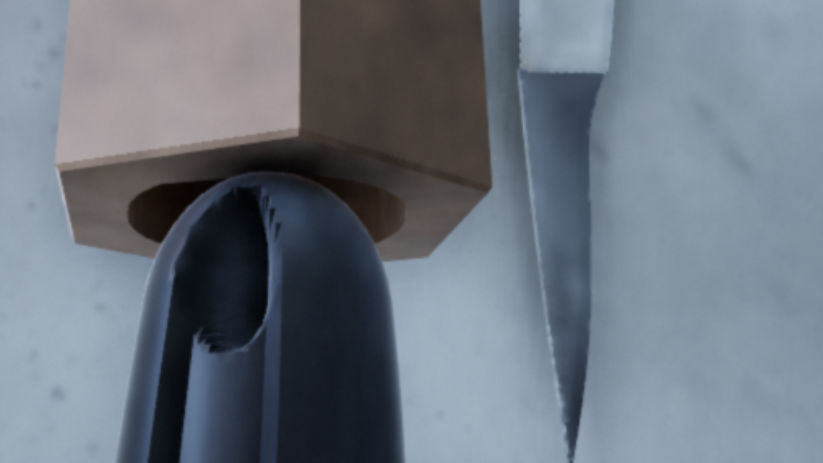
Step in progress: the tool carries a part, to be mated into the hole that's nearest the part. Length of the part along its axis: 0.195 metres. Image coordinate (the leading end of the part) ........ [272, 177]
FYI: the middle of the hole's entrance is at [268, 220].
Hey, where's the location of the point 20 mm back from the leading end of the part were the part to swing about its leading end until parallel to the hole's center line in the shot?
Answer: [268, 392]
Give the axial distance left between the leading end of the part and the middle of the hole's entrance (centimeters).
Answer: 0.0 cm
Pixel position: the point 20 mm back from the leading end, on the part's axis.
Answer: [263, 393]
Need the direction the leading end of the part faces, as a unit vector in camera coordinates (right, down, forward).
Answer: [0.01, -0.95, 0.32]
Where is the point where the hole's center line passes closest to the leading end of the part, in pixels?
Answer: [268, 220]
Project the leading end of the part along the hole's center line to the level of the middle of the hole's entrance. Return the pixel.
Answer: [272, 177]
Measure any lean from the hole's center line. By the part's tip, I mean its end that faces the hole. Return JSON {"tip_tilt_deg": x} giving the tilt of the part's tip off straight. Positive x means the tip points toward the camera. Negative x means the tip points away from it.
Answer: {"tip_tilt_deg": 2}
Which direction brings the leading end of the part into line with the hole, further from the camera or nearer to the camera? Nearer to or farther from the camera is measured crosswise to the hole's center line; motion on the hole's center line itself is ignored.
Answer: further
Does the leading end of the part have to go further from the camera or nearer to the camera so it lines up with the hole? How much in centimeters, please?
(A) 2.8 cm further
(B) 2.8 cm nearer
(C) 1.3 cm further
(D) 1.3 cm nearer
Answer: C
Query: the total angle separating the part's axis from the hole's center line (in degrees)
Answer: 2°
